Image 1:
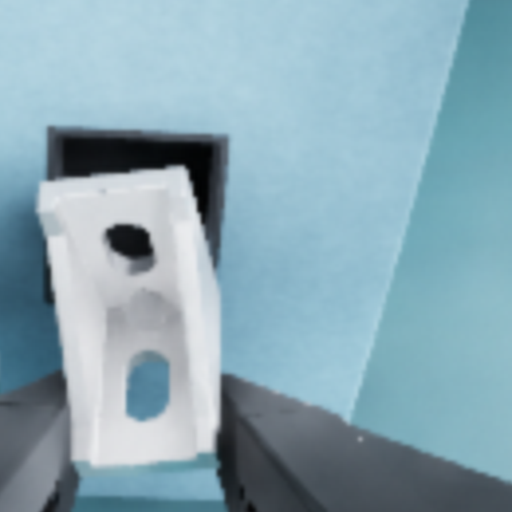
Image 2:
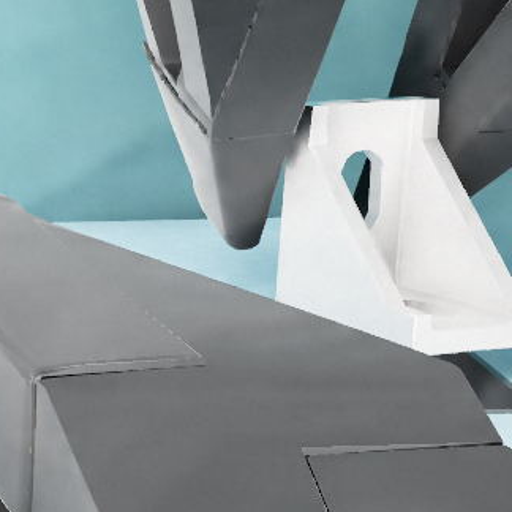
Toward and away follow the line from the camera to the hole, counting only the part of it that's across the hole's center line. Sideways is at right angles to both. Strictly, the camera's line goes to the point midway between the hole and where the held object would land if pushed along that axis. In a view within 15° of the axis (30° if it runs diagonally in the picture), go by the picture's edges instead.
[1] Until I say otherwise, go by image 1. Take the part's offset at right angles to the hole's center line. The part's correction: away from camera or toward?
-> Away from the camera.
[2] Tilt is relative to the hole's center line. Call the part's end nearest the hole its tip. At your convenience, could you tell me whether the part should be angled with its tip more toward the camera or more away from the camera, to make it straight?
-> Away
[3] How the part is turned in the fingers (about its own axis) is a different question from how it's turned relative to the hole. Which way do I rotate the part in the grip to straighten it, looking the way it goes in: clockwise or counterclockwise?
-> clockwise
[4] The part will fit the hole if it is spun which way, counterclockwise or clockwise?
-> clockwise
